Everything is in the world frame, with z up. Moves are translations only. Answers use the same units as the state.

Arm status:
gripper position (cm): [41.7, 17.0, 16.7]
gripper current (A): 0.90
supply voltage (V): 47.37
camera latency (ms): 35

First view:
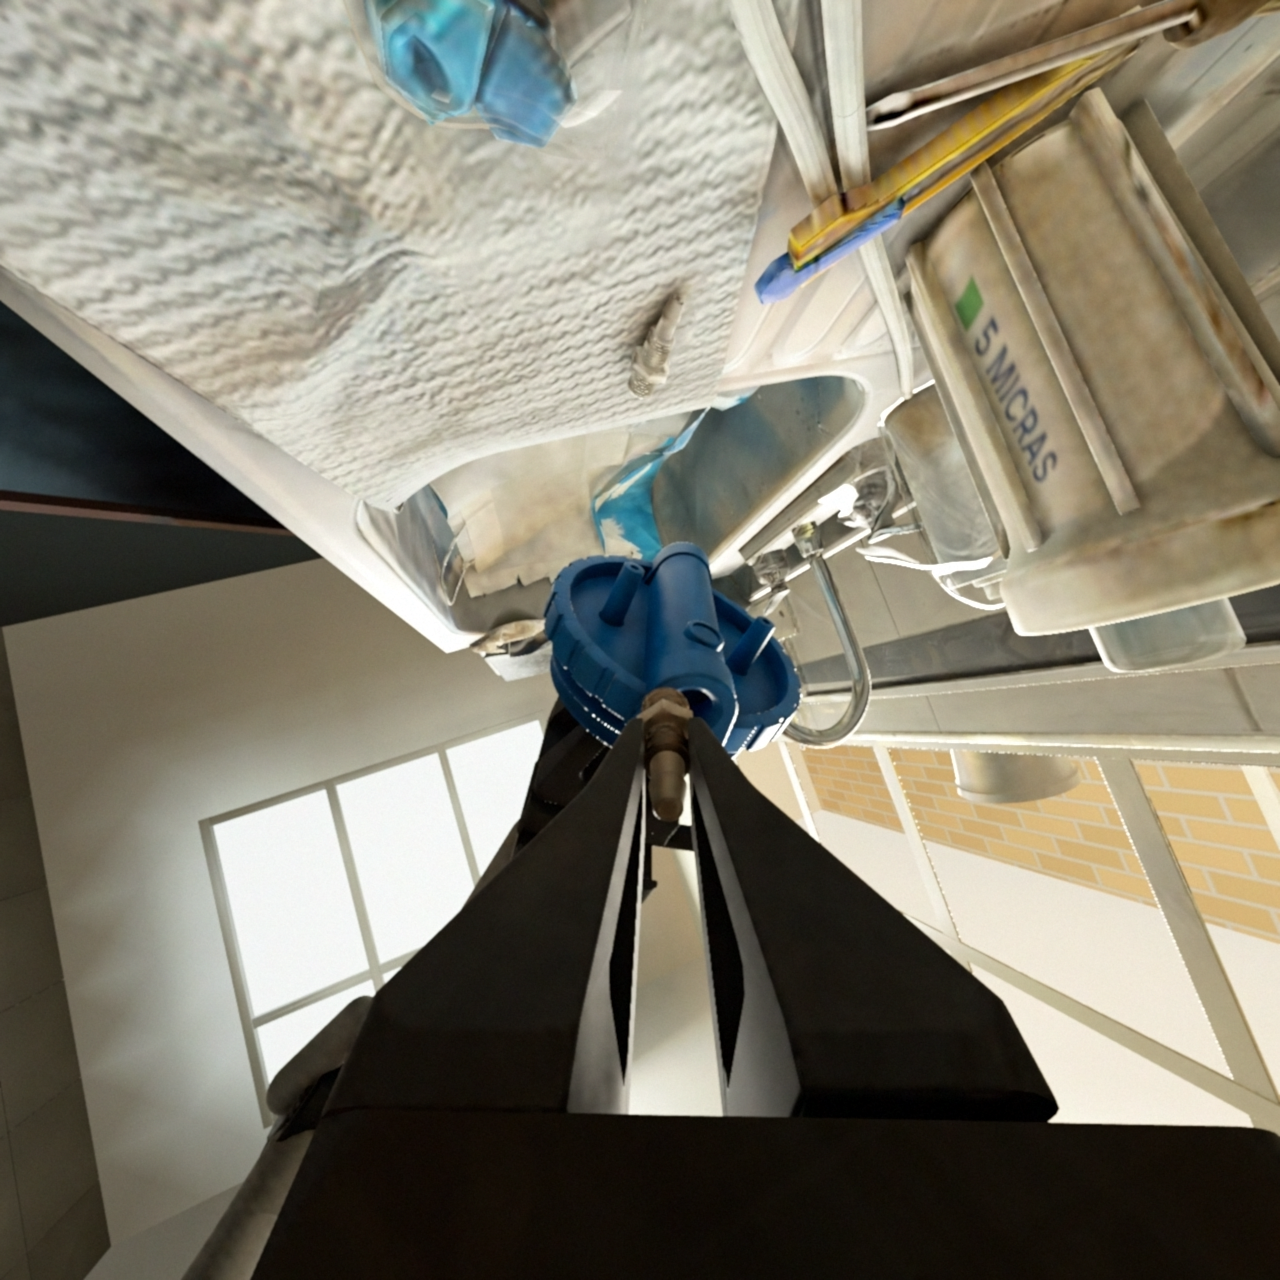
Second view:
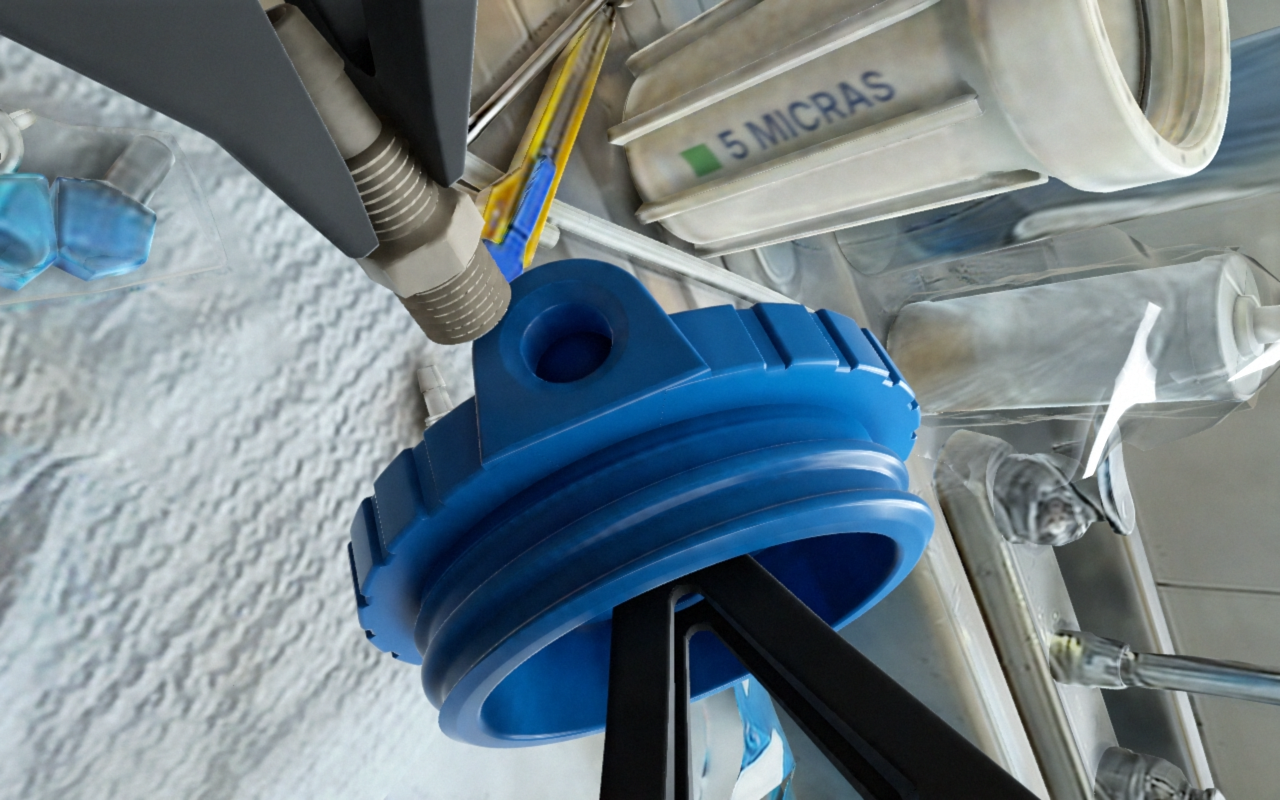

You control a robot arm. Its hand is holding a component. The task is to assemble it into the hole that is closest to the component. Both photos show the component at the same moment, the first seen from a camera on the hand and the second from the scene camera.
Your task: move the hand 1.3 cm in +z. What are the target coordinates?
[41.7, 17.0, 18.0]
